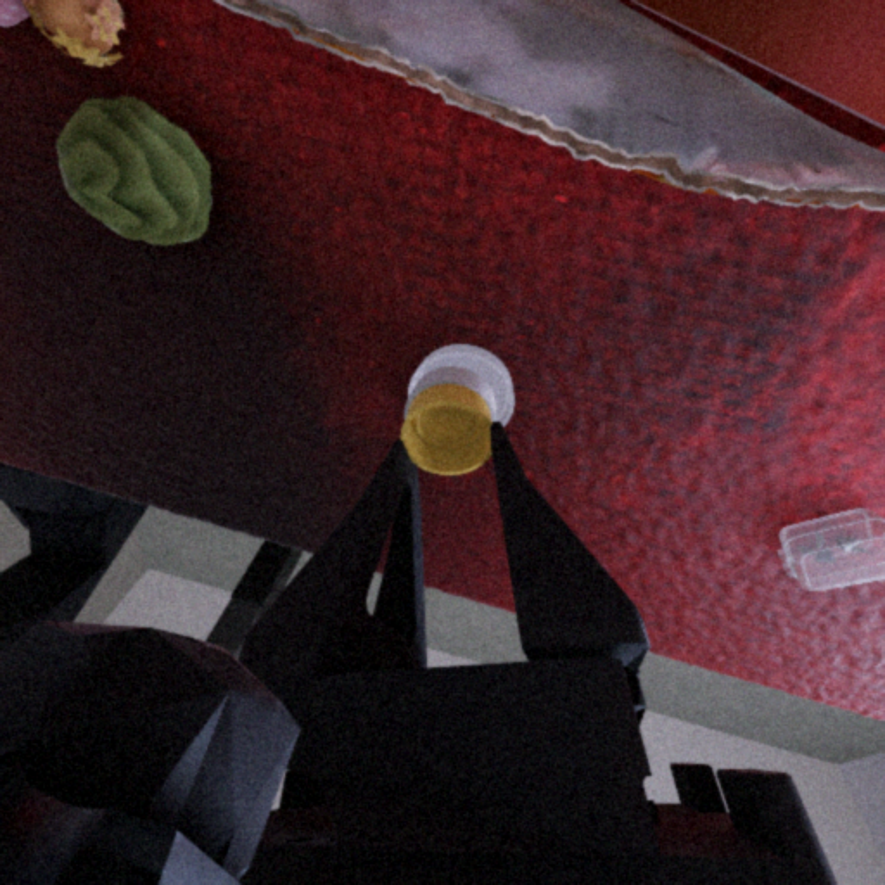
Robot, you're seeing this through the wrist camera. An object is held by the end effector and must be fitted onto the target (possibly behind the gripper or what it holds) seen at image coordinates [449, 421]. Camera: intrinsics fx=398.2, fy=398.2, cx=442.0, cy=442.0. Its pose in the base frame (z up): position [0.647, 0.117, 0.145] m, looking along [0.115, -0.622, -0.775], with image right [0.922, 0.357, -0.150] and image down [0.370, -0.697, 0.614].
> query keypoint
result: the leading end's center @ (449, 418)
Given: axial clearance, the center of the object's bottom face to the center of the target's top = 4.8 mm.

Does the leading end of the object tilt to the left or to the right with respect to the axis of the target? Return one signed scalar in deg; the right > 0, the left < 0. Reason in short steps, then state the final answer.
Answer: Leading end at (449, 418)
10 mm back along its center line: (448, 435)
If it were straight, that would be at (445, 434)
The difference has a component of 3.1 px to the right
At about 2.94 px/mm, that's 3.1 / 2.94 = 1.1 mm
Its tail end leans asin(1.1 / 10) = 6° that way, so its leading end points to the left
Final answer: -6

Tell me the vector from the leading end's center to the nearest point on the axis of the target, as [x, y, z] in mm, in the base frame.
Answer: [1.1, -4.8, 0.0]

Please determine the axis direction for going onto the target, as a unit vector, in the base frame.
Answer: [0.00, 0.00, -1.00]

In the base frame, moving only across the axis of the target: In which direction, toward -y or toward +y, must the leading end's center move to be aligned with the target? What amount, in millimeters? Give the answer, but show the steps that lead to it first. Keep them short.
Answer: Move to the right ≈ 0.2 mm, along [0.98, 0.19, 0.00]
Move away from the viewer ≈ 5.0 mm, along [0.19, -0.98, 0.00]
y: 0.2 × 0.19 + 5.0 × -0.98 = -4.9 mm
Final answer: 4.9 mm -y

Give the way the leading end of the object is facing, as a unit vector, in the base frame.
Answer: [-0.11, -0.02, -0.99]

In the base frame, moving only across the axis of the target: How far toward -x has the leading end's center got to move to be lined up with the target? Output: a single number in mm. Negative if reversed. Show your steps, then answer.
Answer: Move to the right ≈ 0.2 mm, along [0.98, 0.19, 0.00]
Move away from the viewer ≈ 5.0 mm, along [0.19, -0.98, 0.00]
x: 0.2 × 0.98 + 5.0 × 0.19 = 1.1 mm
Final answer: -1.1

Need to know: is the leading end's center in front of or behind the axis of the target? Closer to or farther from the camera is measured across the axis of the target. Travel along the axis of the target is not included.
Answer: In front
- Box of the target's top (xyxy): [403, 380, 495, 456]
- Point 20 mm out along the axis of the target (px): (440, 455)
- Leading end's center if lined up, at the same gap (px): (447, 428)
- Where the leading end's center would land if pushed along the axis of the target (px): (451, 410)
